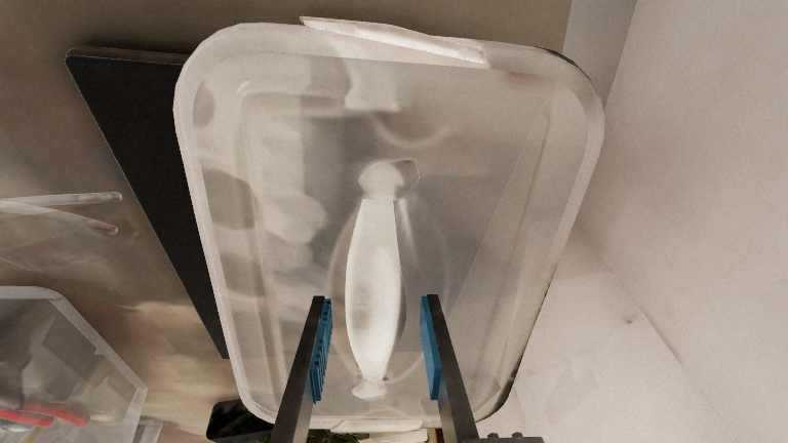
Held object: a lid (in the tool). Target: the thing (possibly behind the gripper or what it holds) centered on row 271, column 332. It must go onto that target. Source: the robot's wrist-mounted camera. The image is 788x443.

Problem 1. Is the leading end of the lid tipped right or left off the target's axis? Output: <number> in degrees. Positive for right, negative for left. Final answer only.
4

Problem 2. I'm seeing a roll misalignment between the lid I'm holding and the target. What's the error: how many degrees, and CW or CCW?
2° CCW

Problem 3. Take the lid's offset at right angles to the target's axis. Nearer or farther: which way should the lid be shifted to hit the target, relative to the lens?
Farther

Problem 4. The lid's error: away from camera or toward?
Toward the camera.

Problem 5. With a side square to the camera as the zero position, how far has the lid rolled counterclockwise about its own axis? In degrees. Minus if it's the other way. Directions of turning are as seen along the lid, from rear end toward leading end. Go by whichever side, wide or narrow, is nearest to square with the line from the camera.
-4

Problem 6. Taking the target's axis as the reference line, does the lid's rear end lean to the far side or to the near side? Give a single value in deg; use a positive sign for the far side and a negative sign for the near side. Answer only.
-15

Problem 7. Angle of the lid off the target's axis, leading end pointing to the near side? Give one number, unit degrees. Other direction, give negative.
-15
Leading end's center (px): (384, 287)
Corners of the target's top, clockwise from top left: (58, 58), (547, 99), (435, 351), (221, 360)
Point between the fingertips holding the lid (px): (376, 310)
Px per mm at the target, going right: 1.4
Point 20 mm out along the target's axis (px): (330, 295)
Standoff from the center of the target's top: 37.5 mm
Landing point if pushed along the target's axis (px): (380, 240)
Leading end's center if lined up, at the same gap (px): (329, 318)
